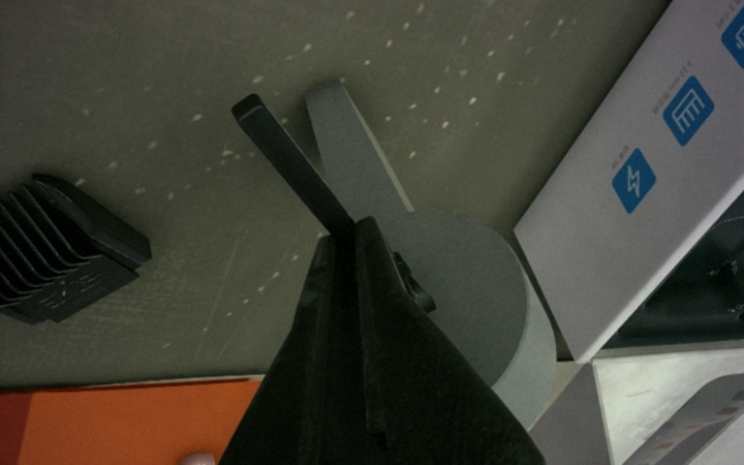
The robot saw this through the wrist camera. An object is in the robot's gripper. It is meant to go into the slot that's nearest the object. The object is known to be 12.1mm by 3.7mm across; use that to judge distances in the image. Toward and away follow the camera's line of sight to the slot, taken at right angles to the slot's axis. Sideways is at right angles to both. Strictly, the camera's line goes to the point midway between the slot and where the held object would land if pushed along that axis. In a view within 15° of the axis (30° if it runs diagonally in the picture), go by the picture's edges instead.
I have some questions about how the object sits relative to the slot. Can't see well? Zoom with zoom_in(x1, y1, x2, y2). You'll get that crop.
zoom_in(330, 220, 470, 360)
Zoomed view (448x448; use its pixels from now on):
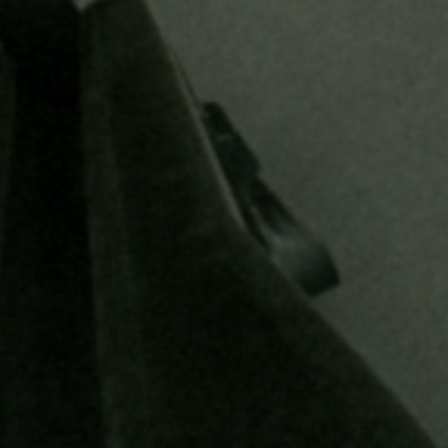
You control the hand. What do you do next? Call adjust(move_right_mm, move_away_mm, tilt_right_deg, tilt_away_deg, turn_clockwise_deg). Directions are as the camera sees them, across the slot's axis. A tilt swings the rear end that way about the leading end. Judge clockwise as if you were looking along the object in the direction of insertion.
adjust(-0.3, 0.0, 0, 0, 10)
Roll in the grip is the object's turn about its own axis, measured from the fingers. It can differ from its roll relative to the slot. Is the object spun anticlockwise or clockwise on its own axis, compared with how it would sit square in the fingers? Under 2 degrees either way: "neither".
Anticlockwise
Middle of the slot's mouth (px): x=254, y=297
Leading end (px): x=245, y=278
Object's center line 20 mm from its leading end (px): x=147, y=158
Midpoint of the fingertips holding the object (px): x=145, y=188
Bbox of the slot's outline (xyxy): [168, 236, 342, 358]
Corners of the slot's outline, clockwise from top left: x=168, y=310, x=322, y=236, x=342, y=283, x=186, y=358
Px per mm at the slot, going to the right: 13.5
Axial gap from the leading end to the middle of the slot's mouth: 3 mm
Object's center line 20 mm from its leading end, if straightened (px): x=148, y=156
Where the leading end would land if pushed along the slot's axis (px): x=257, y=294
